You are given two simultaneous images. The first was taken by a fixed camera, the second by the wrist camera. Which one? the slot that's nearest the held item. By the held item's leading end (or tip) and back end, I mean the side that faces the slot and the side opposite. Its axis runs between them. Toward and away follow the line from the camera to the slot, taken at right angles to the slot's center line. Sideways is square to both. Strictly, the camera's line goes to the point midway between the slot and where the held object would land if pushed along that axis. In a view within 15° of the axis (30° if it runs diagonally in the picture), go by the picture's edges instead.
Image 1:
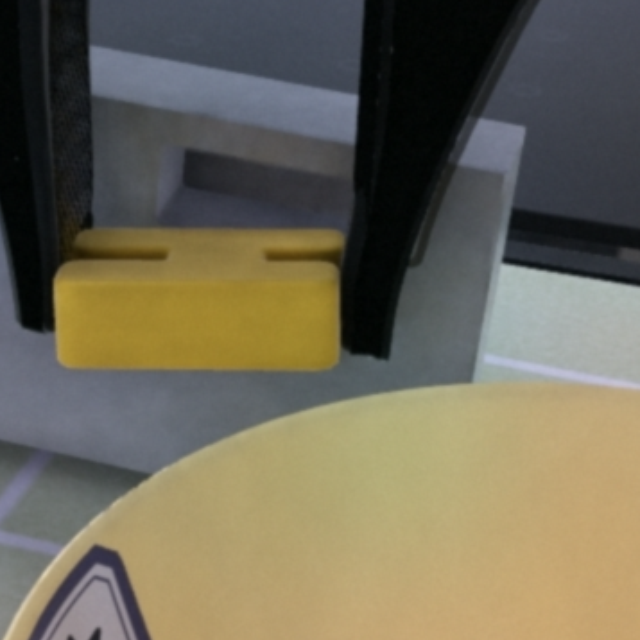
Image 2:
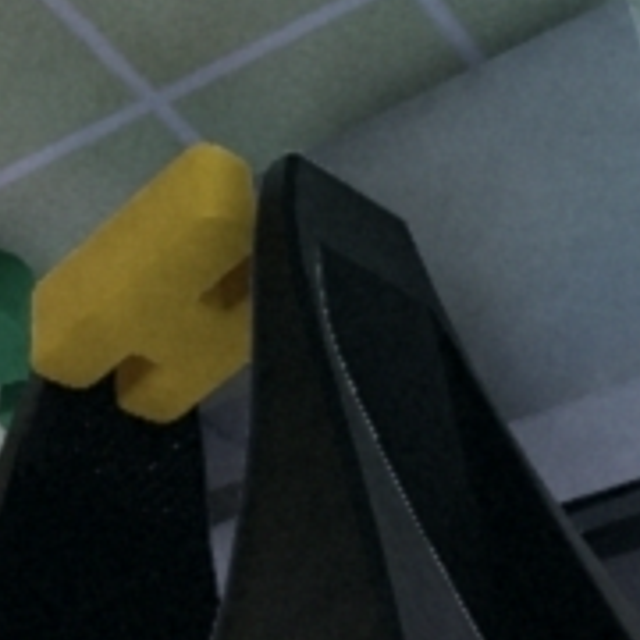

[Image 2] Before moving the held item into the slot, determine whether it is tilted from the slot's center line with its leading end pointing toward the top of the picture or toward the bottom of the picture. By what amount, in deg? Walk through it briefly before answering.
Leading end at (251, 319)
20 mm back along its center line: (126, 261)
If it were straight, that would be at (147, 231)
The difference has a component of 36.5 px toward the bottom of the picture
At about 8.92 px/mm, that's 36.5 / 8.92 = 4.1 mm
Its back end leans asin(4.1 / 20) = 12° that way, so its leading end points toward the top of the picture
=> Up, 12°

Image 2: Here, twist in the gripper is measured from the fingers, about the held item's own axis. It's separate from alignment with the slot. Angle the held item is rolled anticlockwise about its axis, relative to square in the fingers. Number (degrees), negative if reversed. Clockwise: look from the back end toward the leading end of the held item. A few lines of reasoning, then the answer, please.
Across its leading end, its midline runs from (165, 388) to (344, 245)
Square in the fingers, that would run from (165, 379) to (345, 253)
So it's rolled about 4° anticlockwise
=> 4

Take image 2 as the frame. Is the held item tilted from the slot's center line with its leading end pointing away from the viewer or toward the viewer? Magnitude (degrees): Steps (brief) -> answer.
If it were straight, the held item would be seen about 52° from end-on
It's seen about 53° from end-on
Its back end leans 53 - 52 = 1° away from the viewer, so its leading end points toward the viewer
=> Toward, 1°

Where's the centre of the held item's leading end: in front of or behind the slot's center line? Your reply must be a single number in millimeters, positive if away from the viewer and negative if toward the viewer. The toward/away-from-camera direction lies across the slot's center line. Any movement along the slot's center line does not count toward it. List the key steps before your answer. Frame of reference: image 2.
Image 2: leading end at (251, 319), slot at (294, 415)
Image 1: leading end at (212, 268), slot at (284, 208)
Let g be the gap along the axis, d the offset away from image 2's camera, and s the offset downward in image 2
s ≈ -5.7 mm
In image 2 it looks 10.6 mm out along the axis: 0.74 g + 0.67 d + 0.02 s = 10.6
In image 1 it looks -3.9 mm across the axis (right is positive): 0.91 d + 0.41 s = -3.9
Solving: g = 16.0 mm, d = -1.7 mm
=> -1.7

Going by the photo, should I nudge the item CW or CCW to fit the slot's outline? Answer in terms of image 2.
Nudge it 8° CW.

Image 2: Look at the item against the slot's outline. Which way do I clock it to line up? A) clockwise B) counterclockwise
A

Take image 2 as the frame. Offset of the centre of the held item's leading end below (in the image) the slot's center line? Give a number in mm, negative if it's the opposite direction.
-5.7

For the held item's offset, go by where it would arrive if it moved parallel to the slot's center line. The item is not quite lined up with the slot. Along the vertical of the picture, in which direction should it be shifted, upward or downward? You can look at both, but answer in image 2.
Downward
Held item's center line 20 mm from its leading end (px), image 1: (197, 320)
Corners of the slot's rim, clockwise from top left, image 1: (162, 142), (419, 192), (406, 274), (154, 223)
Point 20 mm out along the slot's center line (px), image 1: (247, 270)
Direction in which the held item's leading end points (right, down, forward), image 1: [0.10, -0.31, 0.94]
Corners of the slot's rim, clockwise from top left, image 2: (196, 413), (404, 329), (408, 418), (187, 499)
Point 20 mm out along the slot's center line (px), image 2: (196, 336)
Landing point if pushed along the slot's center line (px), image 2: (327, 383)
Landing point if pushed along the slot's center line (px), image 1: (243, 219)

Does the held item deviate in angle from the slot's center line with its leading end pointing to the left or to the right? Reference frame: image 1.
Left

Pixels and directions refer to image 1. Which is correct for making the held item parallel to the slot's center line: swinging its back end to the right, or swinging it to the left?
Left
